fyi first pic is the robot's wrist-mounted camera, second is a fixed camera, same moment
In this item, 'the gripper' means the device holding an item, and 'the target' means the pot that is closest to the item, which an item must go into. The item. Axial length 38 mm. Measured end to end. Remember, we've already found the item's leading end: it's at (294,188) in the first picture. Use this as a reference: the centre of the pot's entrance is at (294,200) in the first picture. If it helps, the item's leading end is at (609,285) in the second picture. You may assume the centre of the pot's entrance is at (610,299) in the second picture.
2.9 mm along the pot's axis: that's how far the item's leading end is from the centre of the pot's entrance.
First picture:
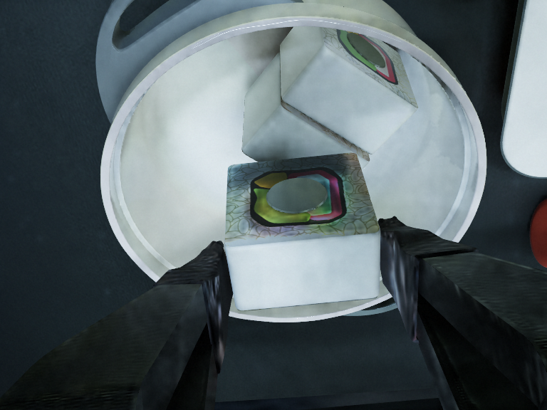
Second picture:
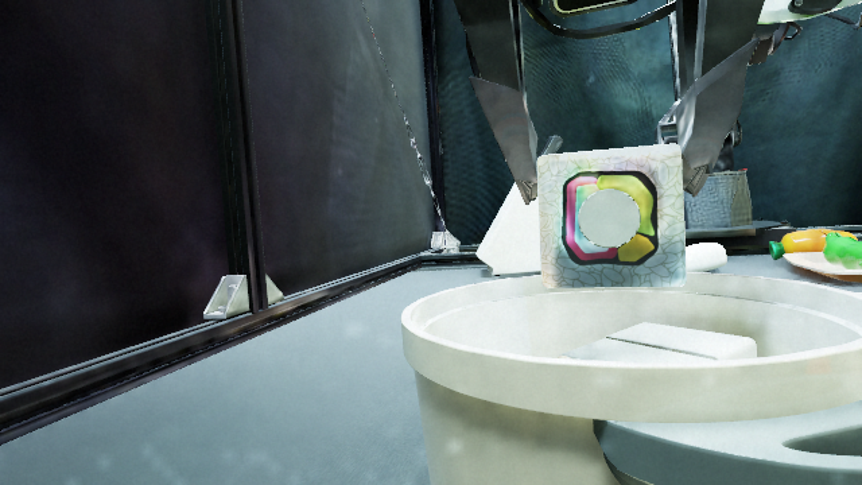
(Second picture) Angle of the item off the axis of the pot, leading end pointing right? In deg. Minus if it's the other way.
-0.5
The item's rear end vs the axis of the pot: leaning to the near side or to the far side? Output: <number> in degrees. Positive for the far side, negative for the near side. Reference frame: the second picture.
4.6
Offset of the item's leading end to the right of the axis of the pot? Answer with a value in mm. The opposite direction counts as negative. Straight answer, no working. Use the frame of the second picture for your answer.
-0.1
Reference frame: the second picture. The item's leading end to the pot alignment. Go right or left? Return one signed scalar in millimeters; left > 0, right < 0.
-0.1
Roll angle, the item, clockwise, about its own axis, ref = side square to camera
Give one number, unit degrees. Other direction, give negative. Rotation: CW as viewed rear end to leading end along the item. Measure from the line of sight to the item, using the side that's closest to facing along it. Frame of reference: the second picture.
-3.2
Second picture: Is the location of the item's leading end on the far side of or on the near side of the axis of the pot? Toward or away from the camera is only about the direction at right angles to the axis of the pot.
far side
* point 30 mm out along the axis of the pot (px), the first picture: (301,271)
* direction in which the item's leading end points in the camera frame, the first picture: [-0.04, -0.58, 0.82]
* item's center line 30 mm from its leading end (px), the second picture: (604,182)
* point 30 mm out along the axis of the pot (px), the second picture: (604,191)
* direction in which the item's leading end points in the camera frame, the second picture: [0.04, 1.00, -0.01]
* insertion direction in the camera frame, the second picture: [0.07, 1.00, 0.06]
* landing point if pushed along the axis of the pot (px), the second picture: (609,295)
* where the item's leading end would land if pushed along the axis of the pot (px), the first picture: (293,182)
